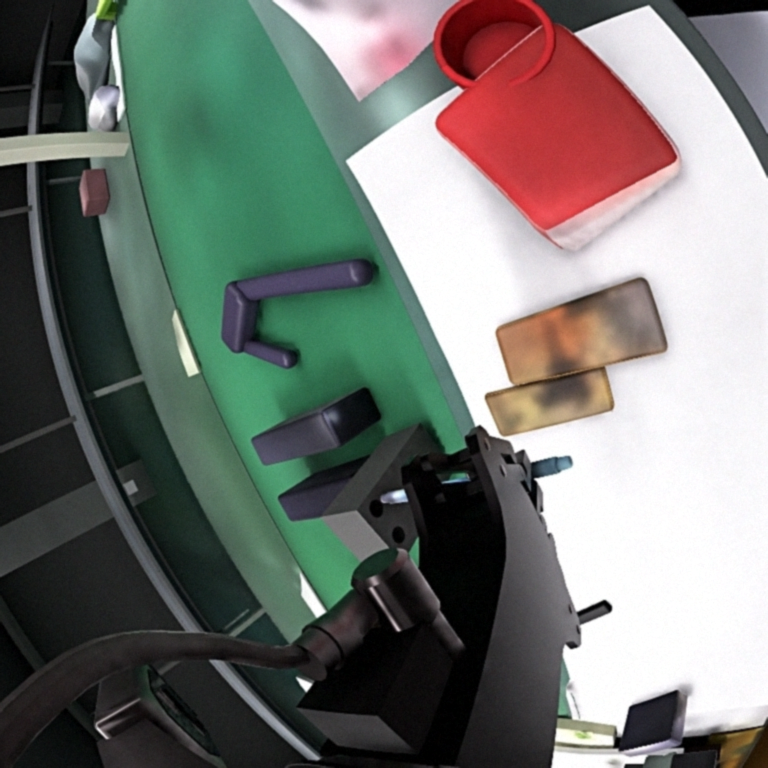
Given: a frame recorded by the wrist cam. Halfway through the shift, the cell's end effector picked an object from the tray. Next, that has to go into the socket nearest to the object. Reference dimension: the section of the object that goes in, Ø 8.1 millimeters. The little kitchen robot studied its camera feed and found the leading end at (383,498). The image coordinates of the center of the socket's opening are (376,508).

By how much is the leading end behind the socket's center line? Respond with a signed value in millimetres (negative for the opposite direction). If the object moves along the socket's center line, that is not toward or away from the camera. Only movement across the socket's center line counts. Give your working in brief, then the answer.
Leading end at (383,498), socket at (376,508)
Gap along the axis ≈ 4.4 mm
Pushed straight in, it lands at (379,499)
Its miss has a component of 4.9 px away from the viewer
Scale that way ≈ 1.09 px/mm
Offset = 4.9 / 1.09 = 4.5 mm
=> 4.5
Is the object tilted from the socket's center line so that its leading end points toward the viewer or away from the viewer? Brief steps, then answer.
If it were straight, the object would be seen about 44° from end-on
It's seen about 39° from end-on
Its back end leans 44 - 39 = 5° toward the viewer, so its leading end points away from the viewer
=> away
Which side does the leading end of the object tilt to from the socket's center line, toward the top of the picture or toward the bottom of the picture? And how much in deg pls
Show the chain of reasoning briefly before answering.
Leading end at (383,498)
50 mm back along its center line: (438,489)
If it were straight, that would be at (441,484)
The difference has a component of 4.5 px toward the bottom of the picture
At about 1.7 px/mm, that's 4.5 / 1.7 = 2.6 mm
Its back end leans asin(2.6 / 50) = 3° that way, so its leading end points toward the top of the picture
=> 3 degrees up
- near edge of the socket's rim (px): (369,510)
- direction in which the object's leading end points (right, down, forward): [-0.62, 0.32, 0.71]
